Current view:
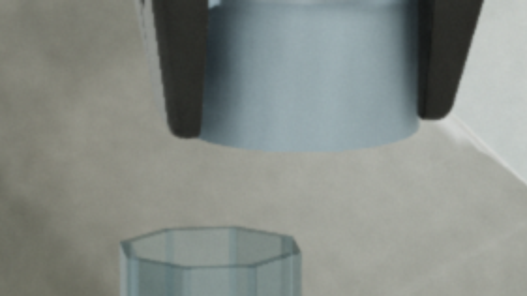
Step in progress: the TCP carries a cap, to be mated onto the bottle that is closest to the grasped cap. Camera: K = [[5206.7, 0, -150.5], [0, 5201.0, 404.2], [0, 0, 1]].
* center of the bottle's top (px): (209, 247)
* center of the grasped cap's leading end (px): (300, 125)
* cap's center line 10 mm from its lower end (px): (300, 43)
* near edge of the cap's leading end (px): (301, 152)
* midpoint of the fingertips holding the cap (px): (303, 119)
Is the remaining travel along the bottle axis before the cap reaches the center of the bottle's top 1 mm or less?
no
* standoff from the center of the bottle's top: 15.2 mm
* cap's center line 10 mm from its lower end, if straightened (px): (300, 43)
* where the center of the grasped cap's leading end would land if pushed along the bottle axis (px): (300, 247)
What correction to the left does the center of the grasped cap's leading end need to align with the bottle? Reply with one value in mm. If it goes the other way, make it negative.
+10.9
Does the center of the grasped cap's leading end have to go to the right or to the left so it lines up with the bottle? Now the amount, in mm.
10.9 mm left
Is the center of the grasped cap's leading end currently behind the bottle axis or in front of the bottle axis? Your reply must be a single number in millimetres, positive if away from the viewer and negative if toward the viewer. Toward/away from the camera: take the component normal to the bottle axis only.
-0.5
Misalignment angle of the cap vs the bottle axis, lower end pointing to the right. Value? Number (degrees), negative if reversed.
-0.5
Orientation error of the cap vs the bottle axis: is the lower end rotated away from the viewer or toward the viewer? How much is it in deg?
0.7° away
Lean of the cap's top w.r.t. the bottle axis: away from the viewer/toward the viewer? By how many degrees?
0.7° toward
